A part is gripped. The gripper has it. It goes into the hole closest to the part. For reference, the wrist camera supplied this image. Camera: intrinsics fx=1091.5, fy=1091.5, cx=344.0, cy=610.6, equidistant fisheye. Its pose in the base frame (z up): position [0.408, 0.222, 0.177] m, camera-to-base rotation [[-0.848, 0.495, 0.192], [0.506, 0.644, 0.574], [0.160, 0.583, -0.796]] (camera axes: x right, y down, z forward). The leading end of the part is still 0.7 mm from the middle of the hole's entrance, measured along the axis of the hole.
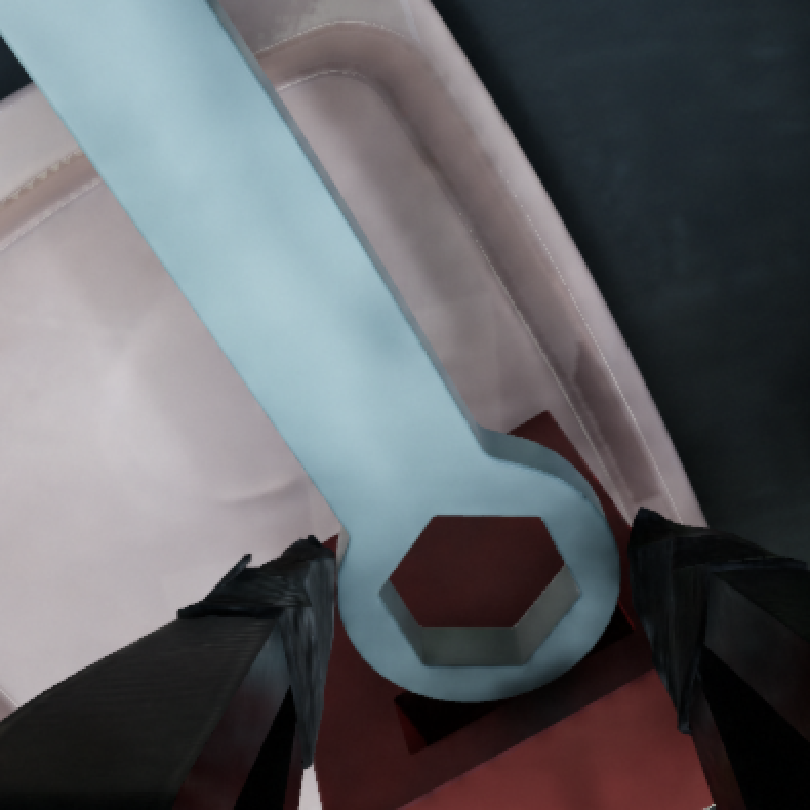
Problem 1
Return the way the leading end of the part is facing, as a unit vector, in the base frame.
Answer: [0.02, 0.99, 0.10]
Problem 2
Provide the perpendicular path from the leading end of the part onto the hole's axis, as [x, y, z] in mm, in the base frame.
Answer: [3.3, 0.0, -3.8]
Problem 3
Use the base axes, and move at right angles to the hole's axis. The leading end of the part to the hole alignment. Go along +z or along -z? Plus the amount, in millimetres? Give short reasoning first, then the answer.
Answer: Move right ≈ -2.9 mm, along [-0.99, 0.00, -0.10]
Move farther from the camera ≈ 4.1 mm, along [0.10, 0.00, -0.99]
z: -2.9 × -0.1 + 4.1 × -0.99 = -3.8 mm
So: -z, 3.8 mm
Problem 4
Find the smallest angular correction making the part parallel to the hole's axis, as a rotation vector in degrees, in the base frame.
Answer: [-6, 0, 1]
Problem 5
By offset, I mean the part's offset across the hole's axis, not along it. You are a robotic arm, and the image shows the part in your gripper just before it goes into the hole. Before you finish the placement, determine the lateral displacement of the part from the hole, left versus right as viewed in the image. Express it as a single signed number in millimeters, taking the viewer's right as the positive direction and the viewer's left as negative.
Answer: +2.9 mm
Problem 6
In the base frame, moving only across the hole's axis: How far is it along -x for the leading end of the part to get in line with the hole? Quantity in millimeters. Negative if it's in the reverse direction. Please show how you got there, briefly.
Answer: Move right ≈ -2.9 mm, along [-0.99, 0.00, -0.10]
Move farther from the camera ≈ 4.1 mm, along [0.10, 0.00, -0.99]
x: -2.9 × -0.99 + 4.1 × 0.1 = 3.3 mm
So: -3.3
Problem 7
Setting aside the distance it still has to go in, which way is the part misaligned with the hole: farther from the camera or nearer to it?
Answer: Nearer
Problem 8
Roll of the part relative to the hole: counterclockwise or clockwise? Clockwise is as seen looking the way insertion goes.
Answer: Clockwise
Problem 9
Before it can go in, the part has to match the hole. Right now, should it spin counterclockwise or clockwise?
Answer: counterclockwise
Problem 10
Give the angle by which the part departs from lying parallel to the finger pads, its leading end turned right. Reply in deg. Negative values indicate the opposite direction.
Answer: 26
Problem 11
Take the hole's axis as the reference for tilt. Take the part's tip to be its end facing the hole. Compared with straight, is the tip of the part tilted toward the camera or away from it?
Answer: The tip is tilted 6° toward the camera.
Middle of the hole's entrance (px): (510,665)
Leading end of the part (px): (535,668)
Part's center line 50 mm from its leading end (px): (361,386)
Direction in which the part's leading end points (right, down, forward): [0.51, 0.71, 0.49]
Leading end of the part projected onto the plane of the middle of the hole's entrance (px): (537,671)
